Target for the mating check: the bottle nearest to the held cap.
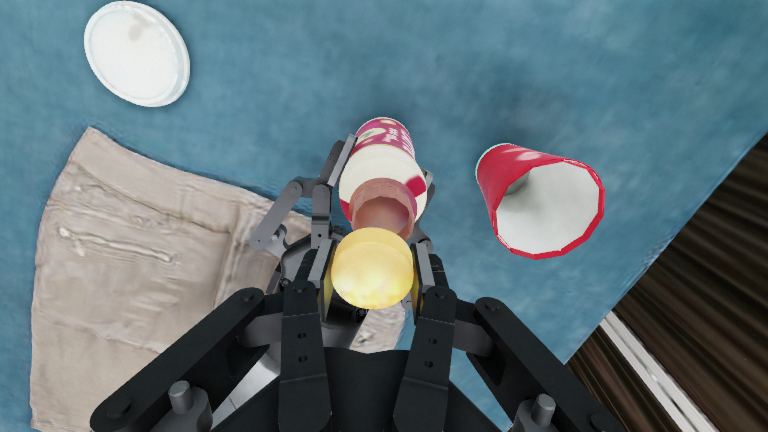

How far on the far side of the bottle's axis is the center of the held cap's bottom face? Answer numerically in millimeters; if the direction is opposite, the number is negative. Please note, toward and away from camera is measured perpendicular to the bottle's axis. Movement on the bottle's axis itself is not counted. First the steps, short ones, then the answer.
Leading end at [374, 258], bottle at [382, 223]
Gap along the axis ≈ 12.8 mm
Pushed straight on, it lands at [375, 245]
Its miss has a component of 22.3 px to the far side
Scale that way ≈ 1.67 px/mm
Offset = 22.3 / 1.67 = 13.4 mm
Answer: +13.4
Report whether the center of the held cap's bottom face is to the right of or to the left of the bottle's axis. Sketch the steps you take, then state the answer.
Leading end at [374, 258], bottle at [382, 223]
Gap along the axis ≈ 12.8 mm
Pushed straight on, it lands at [375, 245]
Its miss has a component of 7.0 px left
Scale that way ≈ 1.89 px/mm
Offset = 7.0 / 1.89 = 3.7 mm
Answer: left
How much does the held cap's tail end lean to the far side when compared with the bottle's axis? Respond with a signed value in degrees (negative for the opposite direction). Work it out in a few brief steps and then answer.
If it were straight, the held cap would be seen about 32° from end-on
It's seen about 35° from end-on
Its tail end leans 35 - 32 = 3° to the far side, so its leading end points to the near side
Answer: +3
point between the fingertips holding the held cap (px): [373, 263]
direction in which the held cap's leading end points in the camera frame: [0.01, -0.47, 0.88]
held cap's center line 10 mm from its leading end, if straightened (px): [373, 269]
